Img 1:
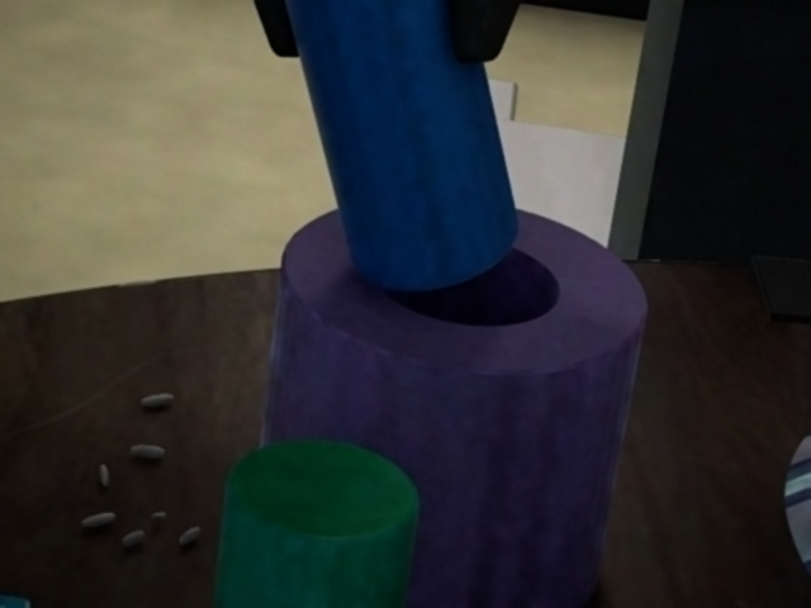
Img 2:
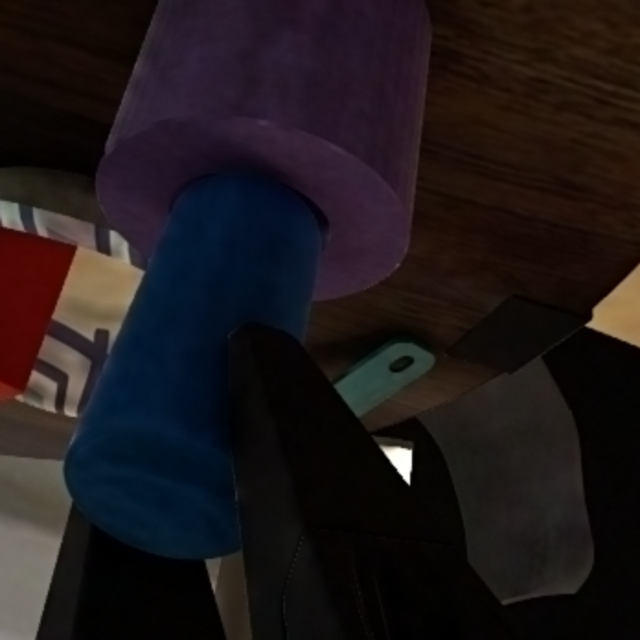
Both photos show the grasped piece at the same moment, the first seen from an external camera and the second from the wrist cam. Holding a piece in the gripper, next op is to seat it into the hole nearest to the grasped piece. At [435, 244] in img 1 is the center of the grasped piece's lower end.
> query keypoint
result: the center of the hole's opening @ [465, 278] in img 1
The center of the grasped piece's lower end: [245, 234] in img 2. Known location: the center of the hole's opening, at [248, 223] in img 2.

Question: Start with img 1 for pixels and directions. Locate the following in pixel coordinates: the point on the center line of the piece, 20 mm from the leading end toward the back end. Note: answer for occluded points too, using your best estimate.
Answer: [412, 147]
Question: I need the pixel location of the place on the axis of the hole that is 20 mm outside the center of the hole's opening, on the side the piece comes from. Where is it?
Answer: [480, 176]
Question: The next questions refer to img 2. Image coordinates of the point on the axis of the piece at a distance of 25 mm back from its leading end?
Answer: [218, 323]
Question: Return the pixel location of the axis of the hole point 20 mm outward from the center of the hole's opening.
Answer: [228, 309]
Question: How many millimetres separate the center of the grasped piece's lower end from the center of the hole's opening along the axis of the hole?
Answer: 6.7 mm
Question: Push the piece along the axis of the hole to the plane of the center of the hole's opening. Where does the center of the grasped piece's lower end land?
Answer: [251, 206]
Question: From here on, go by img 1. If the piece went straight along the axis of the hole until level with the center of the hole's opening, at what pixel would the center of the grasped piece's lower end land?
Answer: [430, 278]
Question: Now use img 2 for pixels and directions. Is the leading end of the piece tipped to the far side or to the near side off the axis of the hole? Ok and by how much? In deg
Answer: Far side, 20 degrees
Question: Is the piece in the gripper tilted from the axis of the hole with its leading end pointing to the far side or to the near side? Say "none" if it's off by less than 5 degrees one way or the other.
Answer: Far side
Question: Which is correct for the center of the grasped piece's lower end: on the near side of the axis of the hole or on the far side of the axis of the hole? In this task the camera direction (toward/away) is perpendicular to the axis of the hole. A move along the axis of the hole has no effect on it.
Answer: Near side
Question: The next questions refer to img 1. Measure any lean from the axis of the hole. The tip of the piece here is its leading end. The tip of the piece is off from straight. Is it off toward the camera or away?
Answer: away
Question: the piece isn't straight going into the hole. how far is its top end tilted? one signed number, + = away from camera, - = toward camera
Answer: -7°
